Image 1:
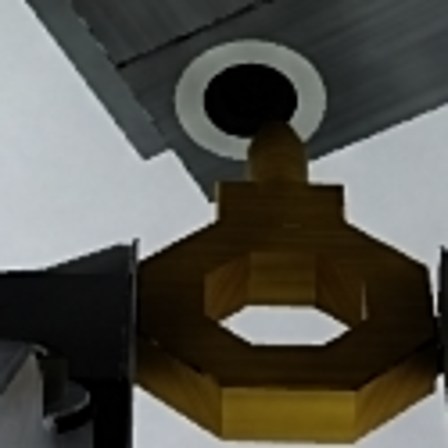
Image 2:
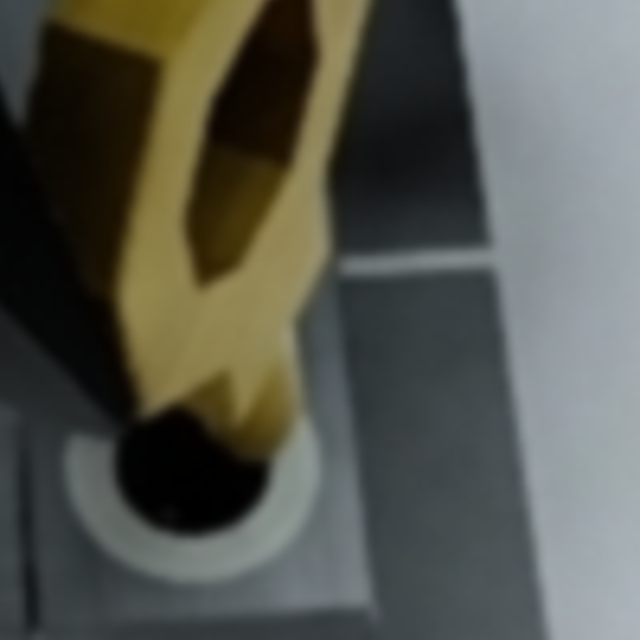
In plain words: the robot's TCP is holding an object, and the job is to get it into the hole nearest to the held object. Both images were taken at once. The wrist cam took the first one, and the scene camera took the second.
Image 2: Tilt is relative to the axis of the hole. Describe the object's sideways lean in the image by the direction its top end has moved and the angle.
Left, 7.0°
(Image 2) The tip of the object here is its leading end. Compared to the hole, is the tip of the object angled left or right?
Right.
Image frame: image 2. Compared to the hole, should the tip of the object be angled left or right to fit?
Left.
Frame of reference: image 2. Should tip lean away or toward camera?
away
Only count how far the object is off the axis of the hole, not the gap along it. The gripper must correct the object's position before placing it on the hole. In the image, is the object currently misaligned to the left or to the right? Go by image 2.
To the right
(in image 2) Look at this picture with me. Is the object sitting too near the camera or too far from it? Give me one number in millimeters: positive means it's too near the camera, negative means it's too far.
-1.3 mm
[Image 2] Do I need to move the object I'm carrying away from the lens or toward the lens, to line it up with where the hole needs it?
I need to move it toward the lens.
